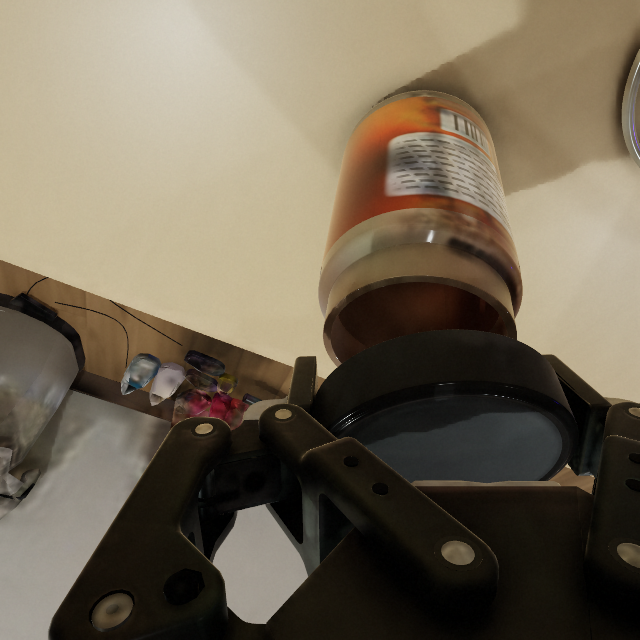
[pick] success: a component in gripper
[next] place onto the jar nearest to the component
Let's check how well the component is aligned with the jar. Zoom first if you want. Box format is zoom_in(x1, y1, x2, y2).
zoom_in(210, 130, 570, 490)
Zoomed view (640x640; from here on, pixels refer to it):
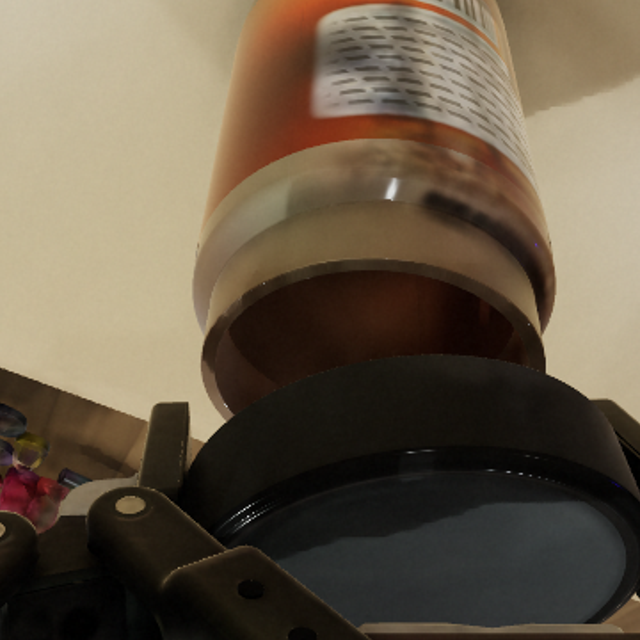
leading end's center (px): [394, 500]
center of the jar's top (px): [366, 382]
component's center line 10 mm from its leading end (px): [404, 550]
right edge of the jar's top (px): [546, 382]
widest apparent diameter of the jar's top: 345 px
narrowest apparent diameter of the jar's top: 216 px
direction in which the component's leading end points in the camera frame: [0.00, -0.71, 0.71]
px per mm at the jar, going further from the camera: 3.2
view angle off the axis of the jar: 51 degrees
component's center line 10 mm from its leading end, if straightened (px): [395, 552]
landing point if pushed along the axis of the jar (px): [391, 380]
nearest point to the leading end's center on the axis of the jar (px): [366, 500]
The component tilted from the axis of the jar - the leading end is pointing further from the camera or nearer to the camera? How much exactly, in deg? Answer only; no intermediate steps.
2 degrees further
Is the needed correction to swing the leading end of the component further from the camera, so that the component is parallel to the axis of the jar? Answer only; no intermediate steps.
no
